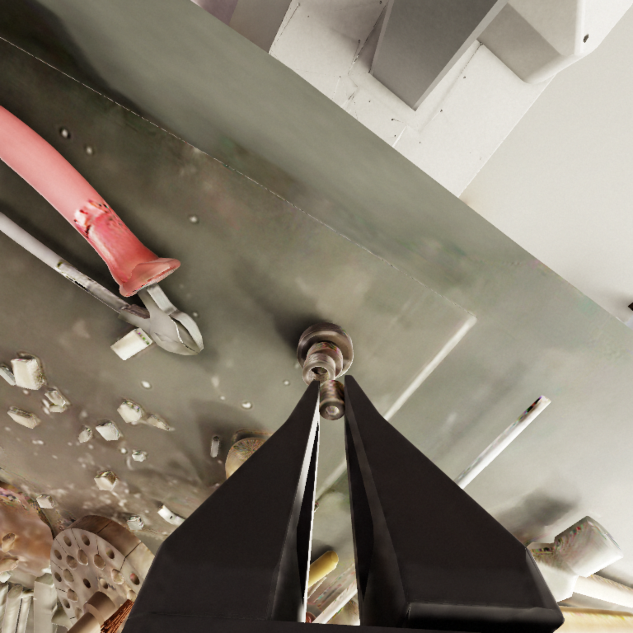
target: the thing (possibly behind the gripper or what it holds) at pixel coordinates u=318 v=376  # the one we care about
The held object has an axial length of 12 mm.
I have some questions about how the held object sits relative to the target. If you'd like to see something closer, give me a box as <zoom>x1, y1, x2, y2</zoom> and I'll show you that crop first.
<zoom>290, 320, 400, 430</zoom>
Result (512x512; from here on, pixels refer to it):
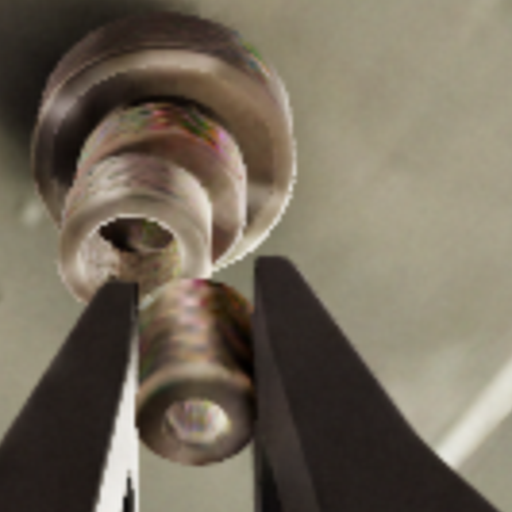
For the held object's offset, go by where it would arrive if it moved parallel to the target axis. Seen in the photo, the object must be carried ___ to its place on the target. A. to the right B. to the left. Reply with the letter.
B
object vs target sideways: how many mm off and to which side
6.2 mm, right
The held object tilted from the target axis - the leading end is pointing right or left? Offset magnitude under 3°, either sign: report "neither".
neither
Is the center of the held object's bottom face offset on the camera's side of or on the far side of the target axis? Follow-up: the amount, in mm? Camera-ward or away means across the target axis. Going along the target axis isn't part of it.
2.4 mm to the camera's side
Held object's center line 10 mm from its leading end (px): [196, 402]
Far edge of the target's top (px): [131, 327]
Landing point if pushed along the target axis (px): [196, 245]
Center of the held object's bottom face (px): [195, 319]
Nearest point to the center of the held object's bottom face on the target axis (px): [127, 337]
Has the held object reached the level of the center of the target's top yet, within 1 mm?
No
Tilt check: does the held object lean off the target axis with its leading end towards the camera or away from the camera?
Towards
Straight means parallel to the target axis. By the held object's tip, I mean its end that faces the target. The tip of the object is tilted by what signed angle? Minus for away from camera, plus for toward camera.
+7°
